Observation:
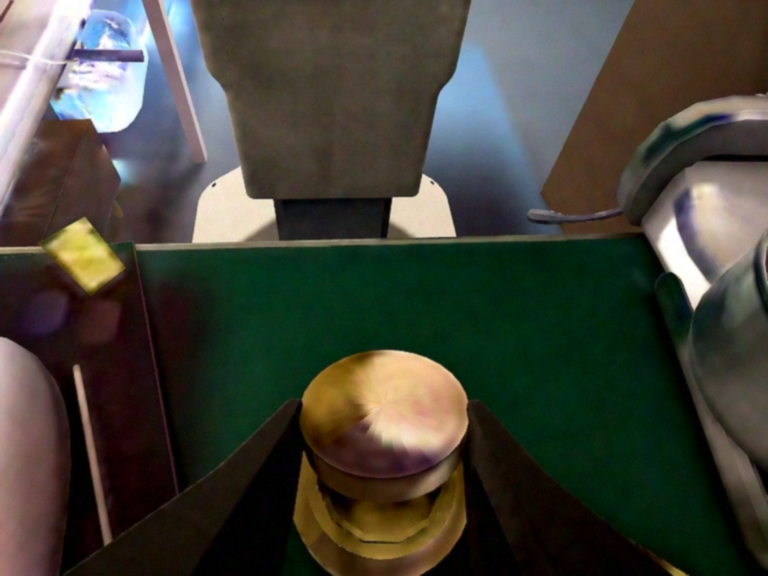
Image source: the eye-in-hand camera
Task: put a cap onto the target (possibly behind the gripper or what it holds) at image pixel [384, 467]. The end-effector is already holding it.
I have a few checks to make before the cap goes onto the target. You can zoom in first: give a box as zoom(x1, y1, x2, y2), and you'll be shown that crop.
zoom(160, 226, 510, 576)
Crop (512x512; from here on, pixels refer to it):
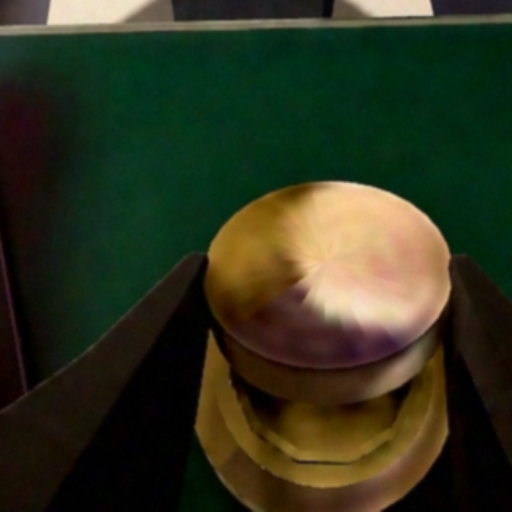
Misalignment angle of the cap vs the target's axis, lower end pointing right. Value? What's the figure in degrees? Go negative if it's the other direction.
12
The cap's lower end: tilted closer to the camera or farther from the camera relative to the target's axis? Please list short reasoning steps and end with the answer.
Lower end at (328, 296)
10 mm back along its center line: (327, 253)
If it were straight, that would be at (334, 276)
The difference has a component of 21.7 px farther from the camera
At about 6.08 px/mm, that's 21.7 / 6.08 = 3.6 mm
Its rear end leans asin(3.6 / 10) = 21° that way, so its lower end points closer to the camera
Answer: closer
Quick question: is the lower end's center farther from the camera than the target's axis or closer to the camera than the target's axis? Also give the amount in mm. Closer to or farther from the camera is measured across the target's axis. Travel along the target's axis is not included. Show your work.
Lower end at (328, 296), target at (327, 353)
Gap along the axis ≈ 10.4 mm
Pushed straight on, it lands at (324, 314)
Its miss has a component of 36.2 px farther from the camera
Scale that way ≈ 5.71 px/mm
Offset = 36.2 / 5.71 = 6.3 mm
Answer: 6.3 mm farther
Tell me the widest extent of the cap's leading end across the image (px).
240
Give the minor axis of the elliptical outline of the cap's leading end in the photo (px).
189
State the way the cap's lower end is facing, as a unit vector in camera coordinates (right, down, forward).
[0.02, 0.85, 0.53]
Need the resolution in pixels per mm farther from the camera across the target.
5.9
